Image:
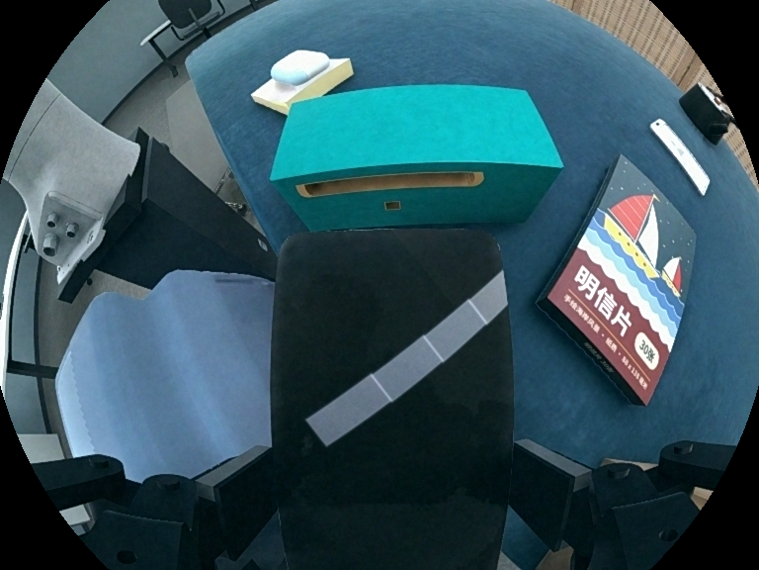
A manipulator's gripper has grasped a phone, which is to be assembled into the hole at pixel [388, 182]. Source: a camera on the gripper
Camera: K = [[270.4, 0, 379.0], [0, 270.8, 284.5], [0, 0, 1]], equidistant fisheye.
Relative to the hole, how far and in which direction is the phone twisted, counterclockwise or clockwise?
It's twisted 6.0° clockwise.
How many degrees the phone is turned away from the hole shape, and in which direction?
6.0° clockwise
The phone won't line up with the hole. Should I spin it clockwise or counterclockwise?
Spin it 6.0° counterclockwise.
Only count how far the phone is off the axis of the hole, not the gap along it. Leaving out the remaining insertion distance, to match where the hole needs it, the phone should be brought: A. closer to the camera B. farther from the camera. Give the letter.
B
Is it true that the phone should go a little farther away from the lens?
Yes
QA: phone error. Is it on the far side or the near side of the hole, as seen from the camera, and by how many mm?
Near side, 15 mm
